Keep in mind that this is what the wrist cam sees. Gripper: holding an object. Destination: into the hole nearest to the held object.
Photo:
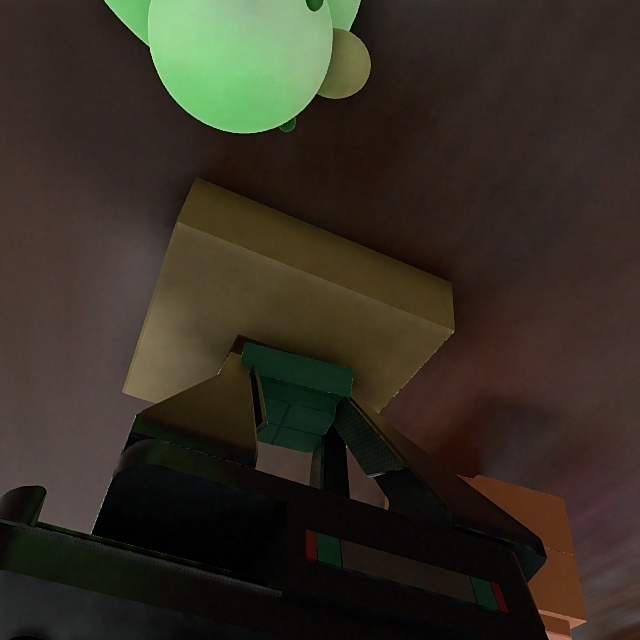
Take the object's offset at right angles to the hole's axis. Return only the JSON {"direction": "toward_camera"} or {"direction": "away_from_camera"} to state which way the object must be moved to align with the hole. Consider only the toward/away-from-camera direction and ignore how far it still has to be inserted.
{"direction": "away_from_camera"}

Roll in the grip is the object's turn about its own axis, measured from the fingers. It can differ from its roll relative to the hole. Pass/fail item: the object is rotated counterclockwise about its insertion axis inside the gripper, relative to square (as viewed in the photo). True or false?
True

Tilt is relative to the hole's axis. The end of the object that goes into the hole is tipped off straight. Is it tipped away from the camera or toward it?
toward

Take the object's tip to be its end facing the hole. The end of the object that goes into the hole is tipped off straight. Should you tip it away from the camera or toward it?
away

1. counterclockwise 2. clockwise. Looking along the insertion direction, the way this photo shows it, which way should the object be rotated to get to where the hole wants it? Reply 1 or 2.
2

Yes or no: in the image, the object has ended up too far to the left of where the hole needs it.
No

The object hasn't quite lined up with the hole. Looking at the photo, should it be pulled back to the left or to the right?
It should be pulled back to the left.
